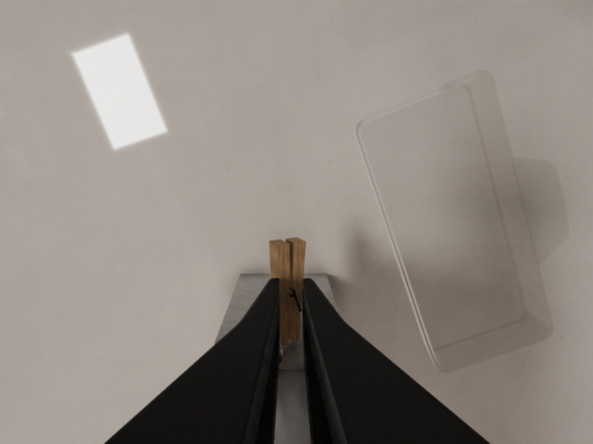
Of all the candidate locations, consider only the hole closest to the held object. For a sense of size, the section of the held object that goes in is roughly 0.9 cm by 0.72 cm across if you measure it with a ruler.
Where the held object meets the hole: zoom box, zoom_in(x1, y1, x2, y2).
zoom_in(200, 240, 350, 390)
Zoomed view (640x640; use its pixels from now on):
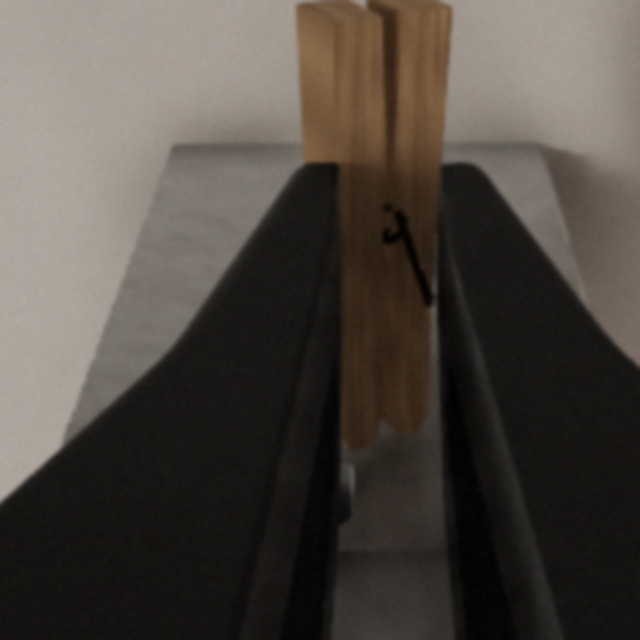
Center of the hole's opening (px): [291, 494]
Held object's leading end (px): [368, 422]
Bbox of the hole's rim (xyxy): [226, 464, 354, 524]
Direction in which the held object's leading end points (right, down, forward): [-0.02, 0.98, 0.21]
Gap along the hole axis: 2.5 mm
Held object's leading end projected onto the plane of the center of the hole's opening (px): [368, 449]
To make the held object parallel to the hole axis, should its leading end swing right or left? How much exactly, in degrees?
1° right
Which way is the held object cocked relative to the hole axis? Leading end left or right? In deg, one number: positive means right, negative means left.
-1
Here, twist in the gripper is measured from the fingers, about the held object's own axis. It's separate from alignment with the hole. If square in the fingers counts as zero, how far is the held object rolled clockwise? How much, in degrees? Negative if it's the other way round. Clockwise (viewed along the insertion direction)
-28
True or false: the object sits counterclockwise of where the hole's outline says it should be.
True.
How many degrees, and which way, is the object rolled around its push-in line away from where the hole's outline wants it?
28° counterclockwise.
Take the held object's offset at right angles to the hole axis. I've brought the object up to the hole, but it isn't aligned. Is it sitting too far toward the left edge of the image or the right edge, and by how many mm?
The right edge, 6.4 mm
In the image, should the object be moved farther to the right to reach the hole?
No
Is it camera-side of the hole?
No.
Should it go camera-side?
Yes.
